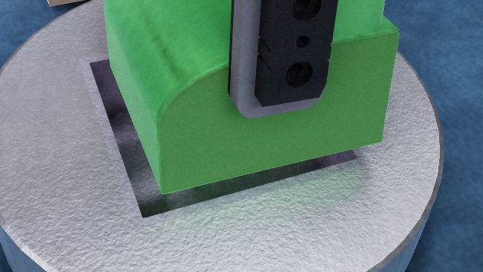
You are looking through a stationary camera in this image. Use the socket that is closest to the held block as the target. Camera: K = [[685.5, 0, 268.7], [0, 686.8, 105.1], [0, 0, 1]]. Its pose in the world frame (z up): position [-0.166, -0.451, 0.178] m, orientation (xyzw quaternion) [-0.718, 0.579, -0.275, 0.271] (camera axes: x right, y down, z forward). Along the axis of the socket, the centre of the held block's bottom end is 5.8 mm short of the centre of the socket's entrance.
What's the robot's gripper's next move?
Tilt the held block's rear end 2.3° right and 9.4° toward the camera, pivoting on its bottom. Shift the held block 6 mm left and 3 mm away from the camera. Then guide it straight in.
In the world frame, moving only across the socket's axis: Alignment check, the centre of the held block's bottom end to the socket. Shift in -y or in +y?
+y
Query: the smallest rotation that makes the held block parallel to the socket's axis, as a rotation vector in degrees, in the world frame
[4, -9, 0]
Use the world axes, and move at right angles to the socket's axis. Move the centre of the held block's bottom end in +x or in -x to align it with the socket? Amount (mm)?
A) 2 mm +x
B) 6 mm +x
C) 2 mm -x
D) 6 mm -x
A
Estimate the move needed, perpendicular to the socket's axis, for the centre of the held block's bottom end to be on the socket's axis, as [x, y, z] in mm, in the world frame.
[1.8, 6.4, 0.0]
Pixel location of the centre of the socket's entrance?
[217, 108]
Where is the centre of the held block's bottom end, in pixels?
[237, 102]
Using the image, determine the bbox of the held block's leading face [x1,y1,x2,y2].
[110, 36, 382, 195]
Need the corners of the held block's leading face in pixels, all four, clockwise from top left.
[110, 67], [291, 36], [382, 143], [161, 195]
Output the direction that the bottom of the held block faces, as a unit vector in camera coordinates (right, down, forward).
[-0.04, 0.81, 0.58]
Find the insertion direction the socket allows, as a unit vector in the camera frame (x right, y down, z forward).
[-0.08, 0.71, 0.70]
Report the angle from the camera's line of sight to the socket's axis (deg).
44.8°
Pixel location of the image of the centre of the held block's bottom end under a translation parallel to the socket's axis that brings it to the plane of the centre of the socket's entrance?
[236, 116]
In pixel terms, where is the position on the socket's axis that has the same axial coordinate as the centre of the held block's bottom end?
[217, 94]
